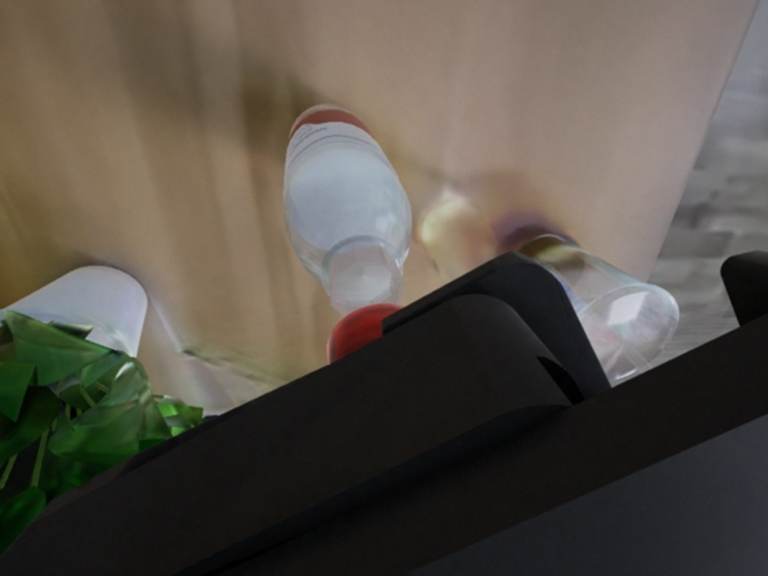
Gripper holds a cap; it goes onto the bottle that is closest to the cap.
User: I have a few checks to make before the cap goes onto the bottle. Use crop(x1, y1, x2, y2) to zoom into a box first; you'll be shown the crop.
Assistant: crop(230, 230, 460, 460)
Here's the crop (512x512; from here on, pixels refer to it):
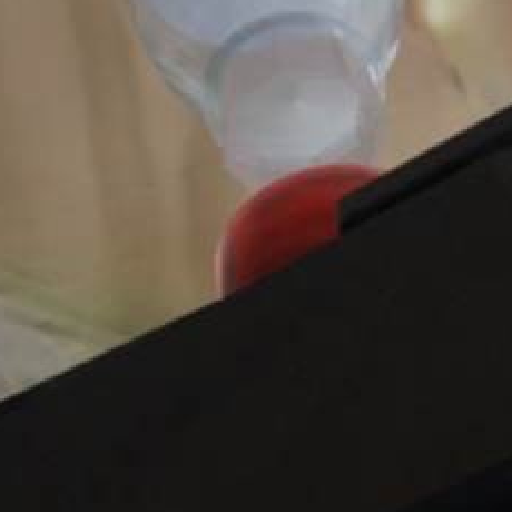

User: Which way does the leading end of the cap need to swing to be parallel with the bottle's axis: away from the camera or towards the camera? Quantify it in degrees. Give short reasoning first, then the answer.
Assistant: If it were straight, the cap would be seen about 41° from end-on
It's seen about 41° from end-on
Its tail end leans 41 - 41 = 0°
So: 0 deg

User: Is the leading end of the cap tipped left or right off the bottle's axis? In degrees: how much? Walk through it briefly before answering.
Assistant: Leading end at (335, 260)
10 mm back along its center line: (347, 310)
If it were straight, that would be at (348, 310)
The difference has a component of 0.7 px left
At about 7.77 px/mm, that's 0.7 / 7.77 = 0.1 mm
Its tail end leans asin(0.1 / 10) = 1° that way, so its leading end points right
So: right, 1 deg

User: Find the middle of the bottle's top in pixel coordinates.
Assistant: (305, 141)

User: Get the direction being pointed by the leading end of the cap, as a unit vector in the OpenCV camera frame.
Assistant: [-0.16, -0.53, 0.84]

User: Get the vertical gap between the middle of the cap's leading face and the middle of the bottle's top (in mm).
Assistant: 27.3 mm

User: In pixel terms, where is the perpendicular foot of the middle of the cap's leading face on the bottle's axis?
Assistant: (333, 248)

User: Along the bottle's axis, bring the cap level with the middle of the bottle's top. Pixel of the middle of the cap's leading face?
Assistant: (307, 152)
